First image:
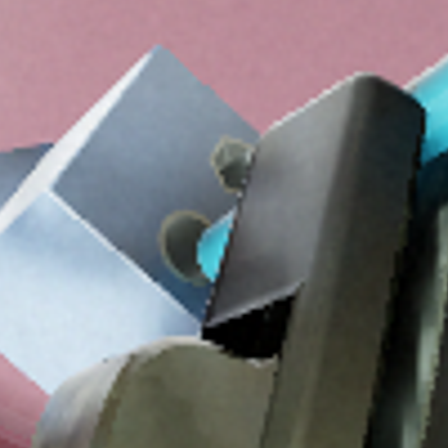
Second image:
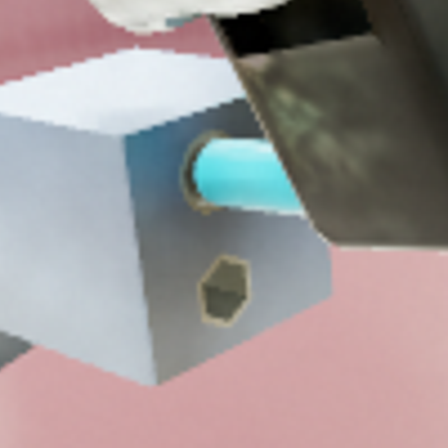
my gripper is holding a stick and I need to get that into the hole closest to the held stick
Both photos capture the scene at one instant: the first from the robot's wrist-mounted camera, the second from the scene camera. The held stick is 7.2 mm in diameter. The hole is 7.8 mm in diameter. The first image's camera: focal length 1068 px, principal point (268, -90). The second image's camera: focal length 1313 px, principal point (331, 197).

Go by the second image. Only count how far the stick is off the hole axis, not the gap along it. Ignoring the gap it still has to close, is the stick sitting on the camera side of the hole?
Yes
